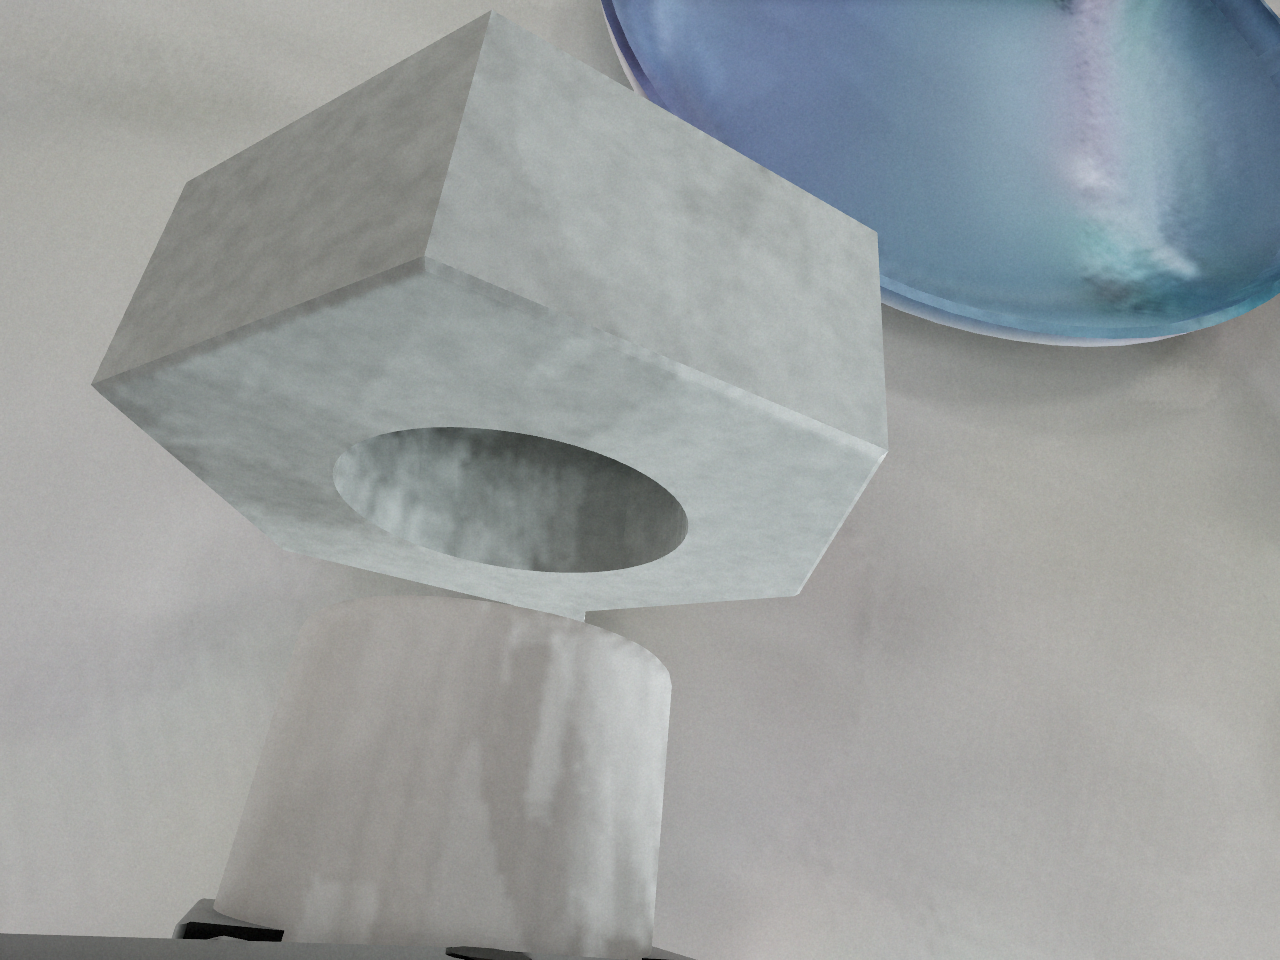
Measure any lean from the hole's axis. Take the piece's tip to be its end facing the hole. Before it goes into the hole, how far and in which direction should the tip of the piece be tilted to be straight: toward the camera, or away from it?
3° toward the camera
